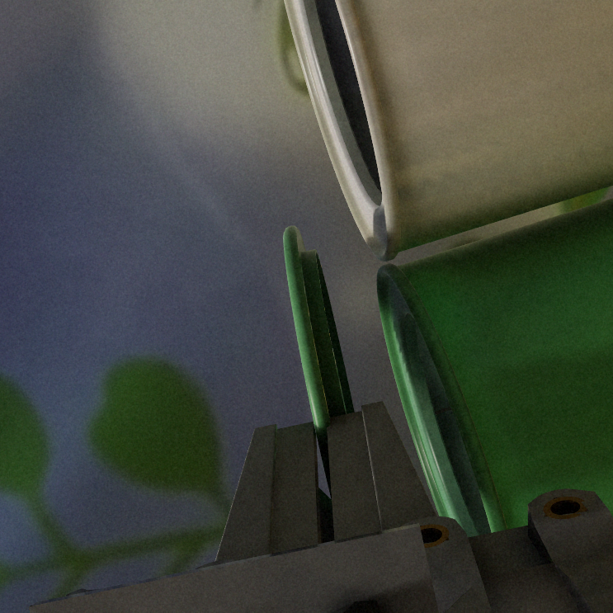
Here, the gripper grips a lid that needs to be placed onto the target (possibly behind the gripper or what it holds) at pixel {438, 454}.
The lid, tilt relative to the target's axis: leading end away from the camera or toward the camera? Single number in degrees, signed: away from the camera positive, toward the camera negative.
-4
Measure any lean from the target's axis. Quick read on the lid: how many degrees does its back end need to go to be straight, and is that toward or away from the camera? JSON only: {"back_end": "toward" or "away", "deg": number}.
{"back_end": "toward", "deg": 4}
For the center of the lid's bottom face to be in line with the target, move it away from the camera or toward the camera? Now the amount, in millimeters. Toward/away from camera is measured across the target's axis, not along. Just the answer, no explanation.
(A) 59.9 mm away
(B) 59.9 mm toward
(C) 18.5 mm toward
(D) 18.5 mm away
D
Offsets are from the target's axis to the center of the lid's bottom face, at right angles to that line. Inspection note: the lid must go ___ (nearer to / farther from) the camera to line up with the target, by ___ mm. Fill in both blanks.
Farther from, 18.5 mm
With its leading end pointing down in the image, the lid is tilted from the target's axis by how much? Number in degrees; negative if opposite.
6
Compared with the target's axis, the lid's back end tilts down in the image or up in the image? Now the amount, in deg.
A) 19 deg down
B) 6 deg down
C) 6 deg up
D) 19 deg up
C
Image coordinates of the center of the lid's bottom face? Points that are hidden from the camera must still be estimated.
[347, 397]
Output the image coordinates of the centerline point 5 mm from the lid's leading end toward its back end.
[327, 401]
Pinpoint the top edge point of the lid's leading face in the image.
[316, 251]
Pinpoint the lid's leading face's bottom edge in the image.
[379, 551]
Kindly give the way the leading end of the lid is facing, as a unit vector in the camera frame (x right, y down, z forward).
[0.98, -0.21, -0.04]
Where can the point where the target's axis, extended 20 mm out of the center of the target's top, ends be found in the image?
[365, 478]
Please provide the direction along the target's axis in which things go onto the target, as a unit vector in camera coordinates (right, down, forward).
[0.95, -0.30, 0.05]
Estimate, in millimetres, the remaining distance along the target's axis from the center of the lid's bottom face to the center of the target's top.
18.8 mm
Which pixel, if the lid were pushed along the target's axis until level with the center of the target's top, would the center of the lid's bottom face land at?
[420, 374]
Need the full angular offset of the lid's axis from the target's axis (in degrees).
7
